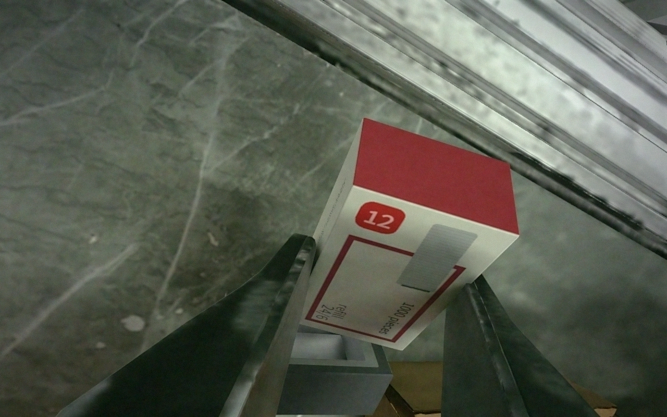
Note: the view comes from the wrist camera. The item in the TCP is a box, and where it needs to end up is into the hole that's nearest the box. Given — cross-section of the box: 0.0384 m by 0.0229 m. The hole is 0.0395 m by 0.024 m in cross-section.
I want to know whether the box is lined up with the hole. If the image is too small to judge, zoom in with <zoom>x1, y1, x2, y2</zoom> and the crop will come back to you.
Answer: <zoom>80, 0, 490, 410</zoom>
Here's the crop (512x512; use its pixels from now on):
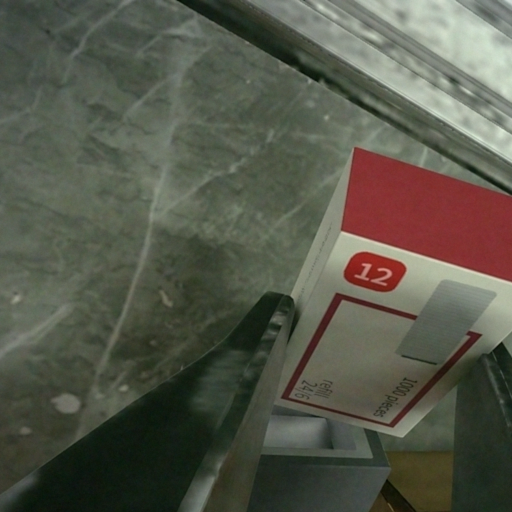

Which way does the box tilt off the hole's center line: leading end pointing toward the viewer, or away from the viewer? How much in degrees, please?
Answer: Away, 20°

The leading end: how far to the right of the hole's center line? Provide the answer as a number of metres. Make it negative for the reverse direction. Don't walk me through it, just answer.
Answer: 0.0103

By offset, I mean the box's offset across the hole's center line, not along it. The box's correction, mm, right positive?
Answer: -10.3 mm

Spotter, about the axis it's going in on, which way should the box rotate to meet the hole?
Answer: Counterclockwise

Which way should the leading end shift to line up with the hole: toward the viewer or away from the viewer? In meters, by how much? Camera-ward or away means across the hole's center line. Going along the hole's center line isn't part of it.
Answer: Away, 0.0021 m

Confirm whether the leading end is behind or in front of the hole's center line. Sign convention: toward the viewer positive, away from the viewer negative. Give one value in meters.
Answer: 0.0021

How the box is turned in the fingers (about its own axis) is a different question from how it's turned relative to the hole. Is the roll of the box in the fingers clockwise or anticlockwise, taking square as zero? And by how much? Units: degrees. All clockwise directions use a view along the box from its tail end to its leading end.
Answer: Anticlockwise, 1°

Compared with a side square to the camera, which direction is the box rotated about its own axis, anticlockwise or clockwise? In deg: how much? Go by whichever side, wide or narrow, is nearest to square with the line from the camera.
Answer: Anticlockwise, 23°

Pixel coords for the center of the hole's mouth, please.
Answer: [284, 414]

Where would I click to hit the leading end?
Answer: [337, 380]

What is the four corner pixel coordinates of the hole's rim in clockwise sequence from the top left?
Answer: [214, 379], [337, 389], [357, 450], [219, 444]

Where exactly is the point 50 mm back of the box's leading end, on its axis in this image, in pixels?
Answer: [409, 273]

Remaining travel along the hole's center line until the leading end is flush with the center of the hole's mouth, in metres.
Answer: 0.0206 m

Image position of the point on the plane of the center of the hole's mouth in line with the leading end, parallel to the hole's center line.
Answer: [315, 433]

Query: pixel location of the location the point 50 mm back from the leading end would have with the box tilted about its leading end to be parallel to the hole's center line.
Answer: [405, 221]
